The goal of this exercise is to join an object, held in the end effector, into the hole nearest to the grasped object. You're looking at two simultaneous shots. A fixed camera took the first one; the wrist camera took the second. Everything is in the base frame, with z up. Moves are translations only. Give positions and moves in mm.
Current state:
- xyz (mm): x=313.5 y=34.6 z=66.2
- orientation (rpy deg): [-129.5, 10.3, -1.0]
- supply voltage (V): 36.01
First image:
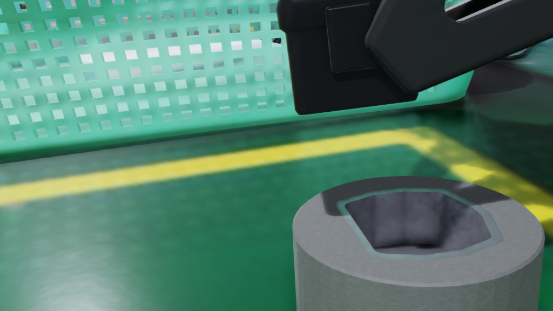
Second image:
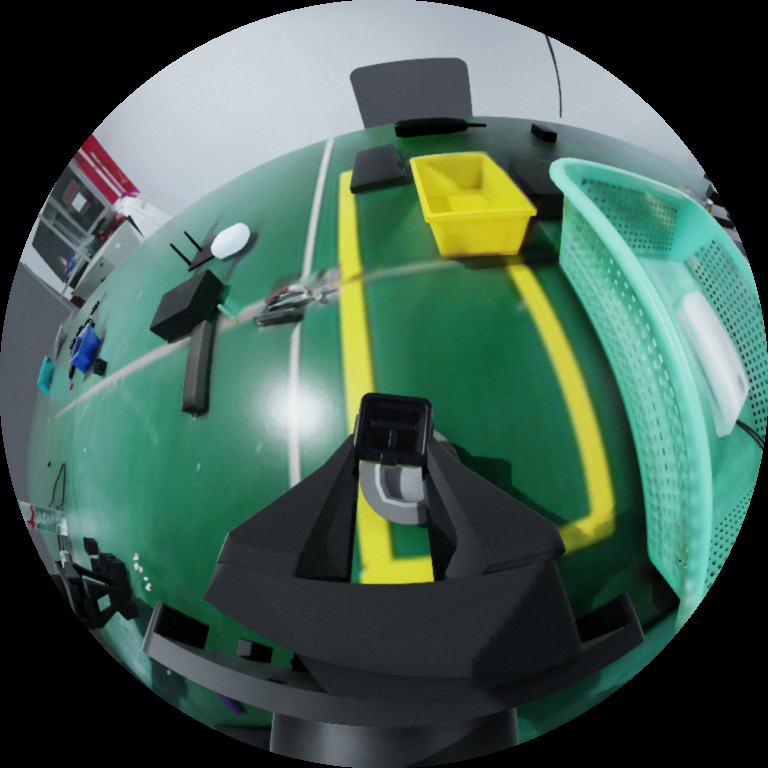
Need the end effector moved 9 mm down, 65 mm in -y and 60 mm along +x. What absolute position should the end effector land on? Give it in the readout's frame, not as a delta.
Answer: x=373.5 y=-30.4 z=57.2

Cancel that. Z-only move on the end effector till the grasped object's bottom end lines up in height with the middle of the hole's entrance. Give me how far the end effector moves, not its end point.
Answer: x=0.0 y=0.0 z=-33.4
